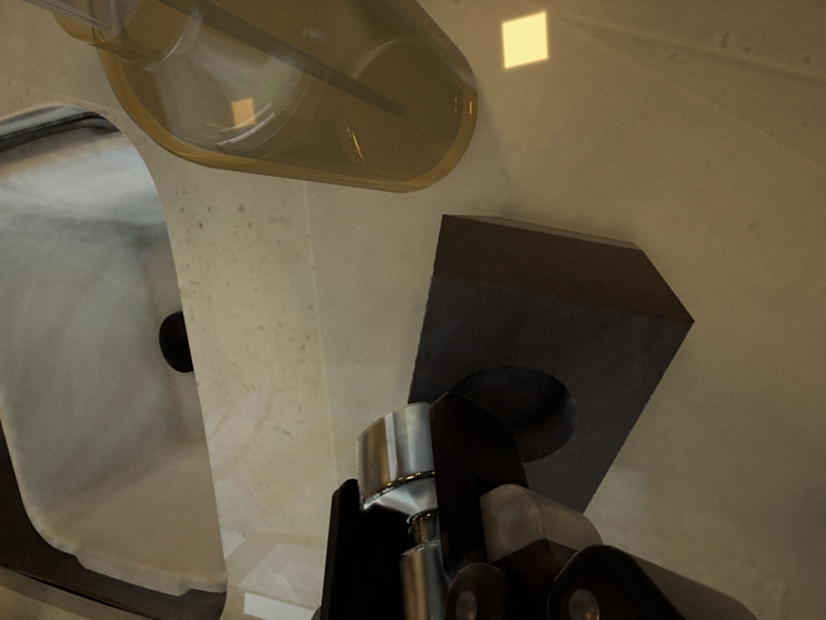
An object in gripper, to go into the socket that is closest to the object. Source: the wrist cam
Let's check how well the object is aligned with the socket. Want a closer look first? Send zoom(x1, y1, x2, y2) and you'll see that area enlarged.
zoom(120, 140, 600, 620)
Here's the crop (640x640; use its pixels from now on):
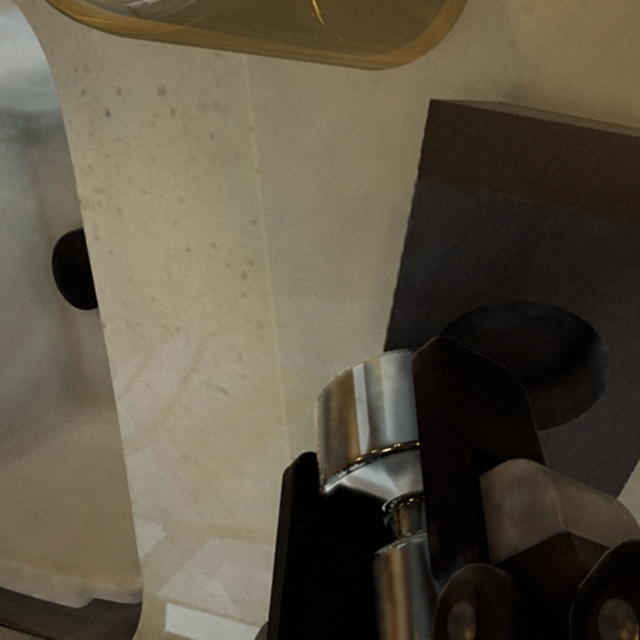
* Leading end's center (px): (405, 397)
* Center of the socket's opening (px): (516, 371)
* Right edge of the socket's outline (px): (610, 375)
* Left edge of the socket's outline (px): (426, 367)
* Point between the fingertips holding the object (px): (395, 416)
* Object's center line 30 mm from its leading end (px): (432, 560)
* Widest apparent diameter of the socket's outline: 182 px
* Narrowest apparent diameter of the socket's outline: 131 px
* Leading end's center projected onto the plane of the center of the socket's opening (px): (408, 368)
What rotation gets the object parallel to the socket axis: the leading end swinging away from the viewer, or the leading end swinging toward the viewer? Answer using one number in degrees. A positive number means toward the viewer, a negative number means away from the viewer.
-13
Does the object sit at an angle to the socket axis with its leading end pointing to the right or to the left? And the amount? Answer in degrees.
Left, 13 degrees
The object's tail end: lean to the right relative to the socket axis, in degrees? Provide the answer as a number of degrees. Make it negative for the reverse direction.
+13
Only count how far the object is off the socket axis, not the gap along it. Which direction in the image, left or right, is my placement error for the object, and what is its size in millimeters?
Left, 22.3 mm
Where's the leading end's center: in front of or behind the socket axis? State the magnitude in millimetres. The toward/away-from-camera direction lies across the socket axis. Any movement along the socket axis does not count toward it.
Behind, 0.6 mm
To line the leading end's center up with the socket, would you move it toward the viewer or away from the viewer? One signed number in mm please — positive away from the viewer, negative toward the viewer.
-0.6
